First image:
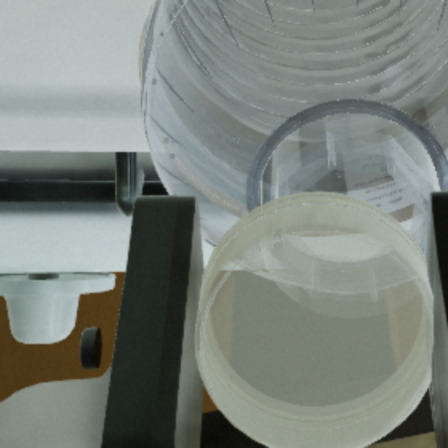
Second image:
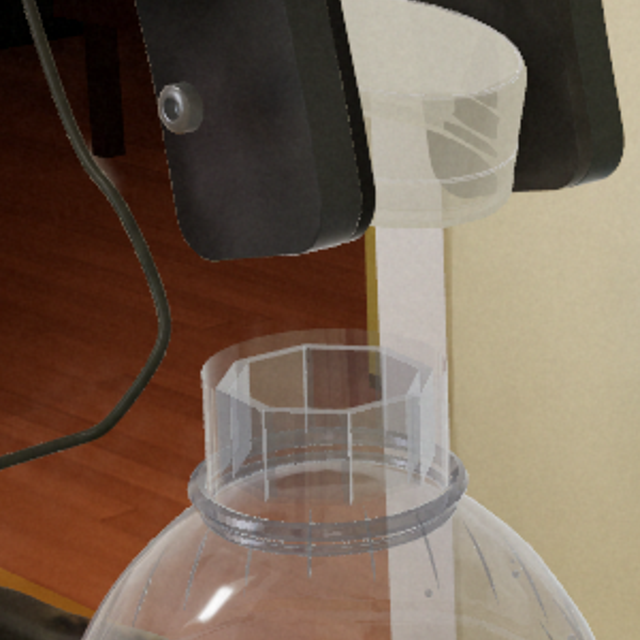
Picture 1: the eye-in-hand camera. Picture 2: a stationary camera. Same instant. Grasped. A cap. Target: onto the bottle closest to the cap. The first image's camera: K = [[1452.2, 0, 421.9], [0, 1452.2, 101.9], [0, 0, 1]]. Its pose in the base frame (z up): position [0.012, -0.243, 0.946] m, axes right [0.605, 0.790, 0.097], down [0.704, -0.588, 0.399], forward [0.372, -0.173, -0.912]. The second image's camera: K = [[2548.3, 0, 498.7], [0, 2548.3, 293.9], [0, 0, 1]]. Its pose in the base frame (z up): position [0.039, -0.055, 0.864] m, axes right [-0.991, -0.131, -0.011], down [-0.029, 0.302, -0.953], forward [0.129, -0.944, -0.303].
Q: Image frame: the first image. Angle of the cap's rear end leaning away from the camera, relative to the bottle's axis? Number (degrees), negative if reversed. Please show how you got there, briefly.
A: Leading end at [317, 306]
10 mm back along its center line: [318, 334]
If it were straight, that would be at [319, 353]
The difference has a component of 17.9 px toward the camera
At about 7.7 px/mm, that's 17.9 / 7.7 = 2.3 mm
Its rear end leans asin(2.3 / 10) = 13° that way, so its leading end points away from the camera
Answer: -13

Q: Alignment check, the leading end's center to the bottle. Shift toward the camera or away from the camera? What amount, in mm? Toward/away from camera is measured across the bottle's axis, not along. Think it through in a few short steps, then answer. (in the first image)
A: The first image: leading end at [317, 306], bottle at [354, 233]
The second image: leading end at [374, 166], bottle at [325, 378]
Let g be the gap along the axis, d the offset away from the first image's camera, and s the offset to the right in the first image
s ≈ -5.3 mm
In the first image it looks 7.9 mm out along the axis: 0.48 g + 0.88 d + 0.03 s = 7.9
In the second image it looks 20.7 mm out along the axis: 0.94 g + 0.24 d - 0.23 s = 20.7
Solving: g = 21.4 mm, d = -2.5 mm
Answer: Away, 2.5 mm

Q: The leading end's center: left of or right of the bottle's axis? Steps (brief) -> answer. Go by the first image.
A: Leading end at [317, 306], bottle at [354, 233]
Gap along the axis ≈ 21.3 mm
Pushed straight on, it lands at [312, 219]
Its miss has a component of 40.9 px left
Scale that way ≈ 7.67 px/mm
Offset = 40.9 / 7.67 = 5.3 mm
Answer: Left
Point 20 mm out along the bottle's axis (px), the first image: [363, 314]
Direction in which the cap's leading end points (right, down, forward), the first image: [-0.08, -0.17, 0.98]
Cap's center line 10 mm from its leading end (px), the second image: [388, 73]
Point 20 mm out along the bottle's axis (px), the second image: [318, 186]
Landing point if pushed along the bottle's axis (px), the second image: [379, 370]

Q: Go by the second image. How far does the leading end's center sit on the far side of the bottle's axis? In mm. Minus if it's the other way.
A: 1.9

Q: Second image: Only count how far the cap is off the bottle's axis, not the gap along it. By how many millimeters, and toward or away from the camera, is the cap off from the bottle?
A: 1.9 mm away from the camera.
